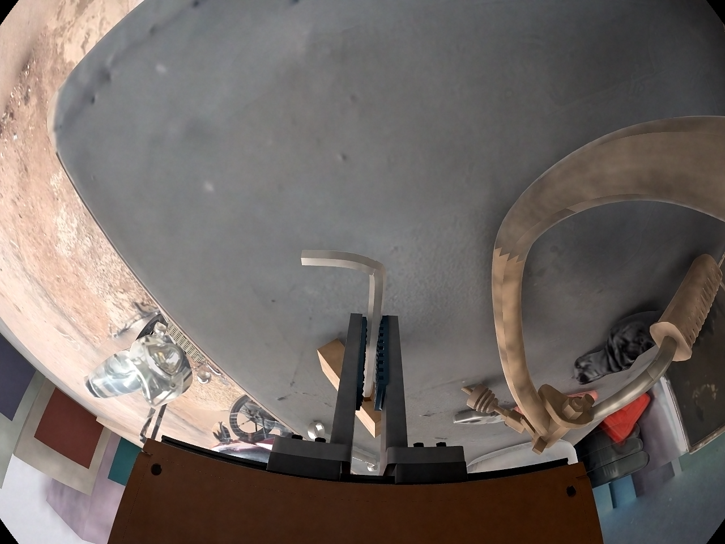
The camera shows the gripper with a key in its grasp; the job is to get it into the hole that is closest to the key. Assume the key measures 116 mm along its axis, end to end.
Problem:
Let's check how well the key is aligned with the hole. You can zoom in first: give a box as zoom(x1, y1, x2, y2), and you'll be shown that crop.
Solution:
zoom(320, 330, 420, 430)
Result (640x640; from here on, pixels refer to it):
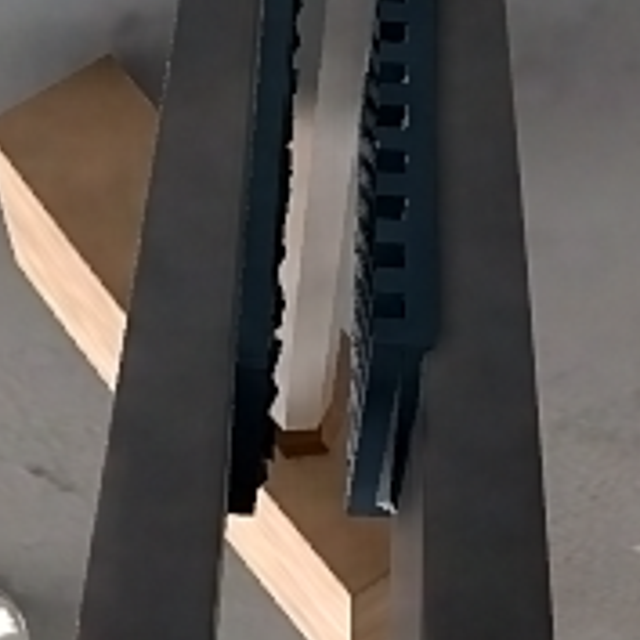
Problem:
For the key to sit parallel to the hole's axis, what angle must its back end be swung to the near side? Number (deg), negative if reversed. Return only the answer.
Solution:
3
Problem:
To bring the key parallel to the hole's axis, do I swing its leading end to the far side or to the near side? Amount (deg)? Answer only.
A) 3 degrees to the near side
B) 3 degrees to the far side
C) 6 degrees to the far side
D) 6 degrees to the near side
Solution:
B
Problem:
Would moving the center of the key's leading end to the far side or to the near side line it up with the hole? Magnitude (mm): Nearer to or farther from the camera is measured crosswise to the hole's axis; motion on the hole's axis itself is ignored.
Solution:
far side, 0.3 mm
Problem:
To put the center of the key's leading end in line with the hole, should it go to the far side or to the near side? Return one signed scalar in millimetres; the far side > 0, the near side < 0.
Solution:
0.3
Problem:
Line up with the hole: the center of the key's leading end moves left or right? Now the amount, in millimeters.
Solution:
right, 0.5 mm
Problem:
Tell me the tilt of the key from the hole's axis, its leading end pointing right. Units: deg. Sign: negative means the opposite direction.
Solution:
-4
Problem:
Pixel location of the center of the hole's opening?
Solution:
(303, 423)
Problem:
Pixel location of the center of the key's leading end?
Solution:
(298, 404)
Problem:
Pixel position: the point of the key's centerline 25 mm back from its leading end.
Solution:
(309, 284)
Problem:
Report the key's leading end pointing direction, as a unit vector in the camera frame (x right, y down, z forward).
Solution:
[-0.03, 0.78, 0.63]
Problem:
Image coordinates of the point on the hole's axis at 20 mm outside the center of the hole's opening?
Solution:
(300, 342)
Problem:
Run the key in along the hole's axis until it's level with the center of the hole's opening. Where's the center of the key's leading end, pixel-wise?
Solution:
(299, 426)
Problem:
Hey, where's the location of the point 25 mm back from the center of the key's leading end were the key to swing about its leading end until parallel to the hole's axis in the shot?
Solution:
(292, 295)
